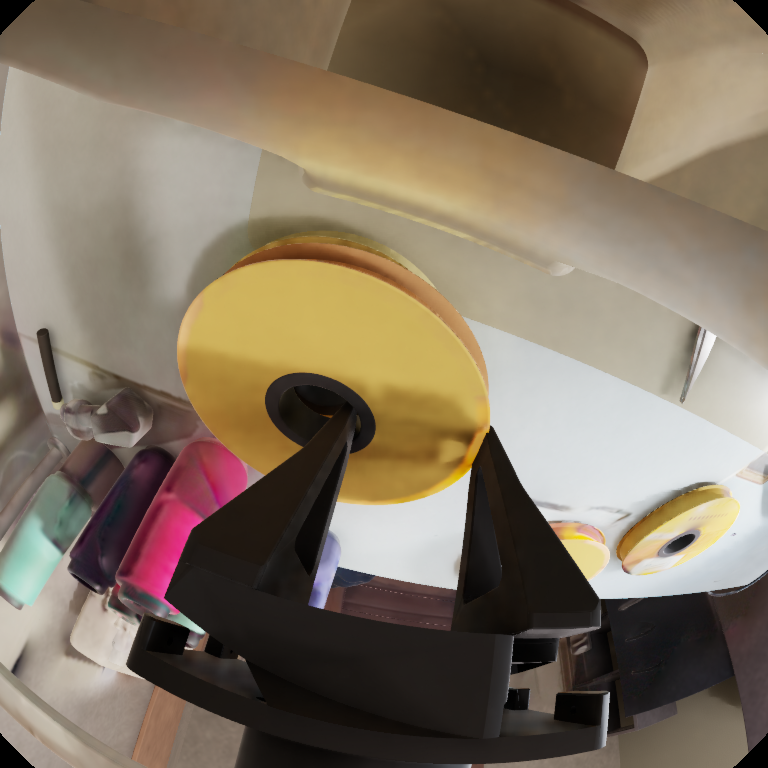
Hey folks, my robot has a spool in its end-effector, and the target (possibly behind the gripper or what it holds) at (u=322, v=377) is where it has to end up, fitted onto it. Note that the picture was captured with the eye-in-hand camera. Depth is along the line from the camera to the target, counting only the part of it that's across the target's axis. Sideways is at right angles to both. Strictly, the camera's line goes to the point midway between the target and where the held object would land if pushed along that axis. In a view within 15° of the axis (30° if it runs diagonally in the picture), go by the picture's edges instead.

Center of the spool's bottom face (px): (330, 390)
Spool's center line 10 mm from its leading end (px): (323, 408)
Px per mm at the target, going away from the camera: 1.9
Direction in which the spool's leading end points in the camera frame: [0.18, -0.65, 0.74]
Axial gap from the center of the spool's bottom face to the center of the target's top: 14.0 mm
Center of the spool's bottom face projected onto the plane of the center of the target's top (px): (337, 372)
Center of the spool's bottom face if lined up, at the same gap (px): (314, 396)
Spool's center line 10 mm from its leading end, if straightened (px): (324, 406)

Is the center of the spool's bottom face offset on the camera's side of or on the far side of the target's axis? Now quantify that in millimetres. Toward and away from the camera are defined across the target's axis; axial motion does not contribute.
5.7 mm to the camera's side

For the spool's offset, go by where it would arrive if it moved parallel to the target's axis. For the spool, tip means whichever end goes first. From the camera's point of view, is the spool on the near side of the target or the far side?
The near side.

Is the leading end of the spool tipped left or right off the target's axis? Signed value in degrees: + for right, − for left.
1

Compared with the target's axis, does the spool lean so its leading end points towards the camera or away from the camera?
Towards
